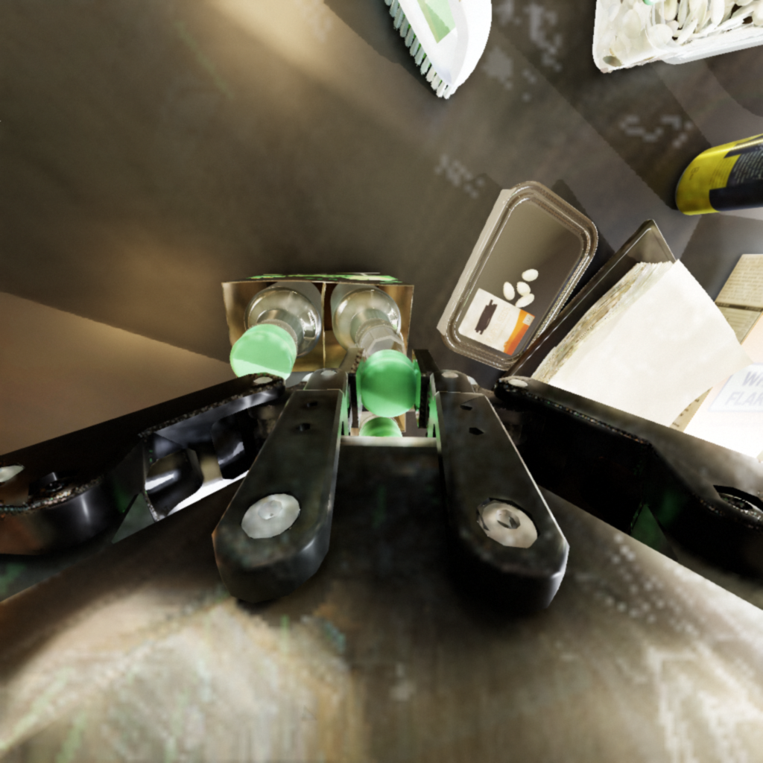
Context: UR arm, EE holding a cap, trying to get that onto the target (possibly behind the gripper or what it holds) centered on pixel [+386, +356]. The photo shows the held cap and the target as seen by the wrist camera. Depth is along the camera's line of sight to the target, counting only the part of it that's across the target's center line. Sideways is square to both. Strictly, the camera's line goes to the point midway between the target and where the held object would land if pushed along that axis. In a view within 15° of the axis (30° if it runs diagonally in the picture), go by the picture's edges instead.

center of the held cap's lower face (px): (388, 375)
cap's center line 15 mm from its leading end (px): (388, 387)
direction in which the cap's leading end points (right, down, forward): [0.01, -0.36, 0.93]
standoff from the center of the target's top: 5.2 mm
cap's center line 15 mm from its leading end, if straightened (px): (395, 389)
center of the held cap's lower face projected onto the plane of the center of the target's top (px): (385, 371)

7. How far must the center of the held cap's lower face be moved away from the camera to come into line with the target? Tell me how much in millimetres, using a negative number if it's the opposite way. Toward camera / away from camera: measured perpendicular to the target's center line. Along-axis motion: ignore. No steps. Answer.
-6.7

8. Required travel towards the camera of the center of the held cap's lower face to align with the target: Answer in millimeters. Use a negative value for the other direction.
+6.7

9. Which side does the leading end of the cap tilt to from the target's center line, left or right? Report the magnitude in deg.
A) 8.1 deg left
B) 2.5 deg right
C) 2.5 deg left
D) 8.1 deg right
D

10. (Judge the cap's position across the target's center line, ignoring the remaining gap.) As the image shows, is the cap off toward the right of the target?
No

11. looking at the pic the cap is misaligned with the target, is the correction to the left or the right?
to the right

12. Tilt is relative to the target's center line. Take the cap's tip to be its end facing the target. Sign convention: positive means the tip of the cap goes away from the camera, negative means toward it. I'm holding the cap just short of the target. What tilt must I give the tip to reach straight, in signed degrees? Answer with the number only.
-9.0

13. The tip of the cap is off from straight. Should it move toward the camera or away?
toward
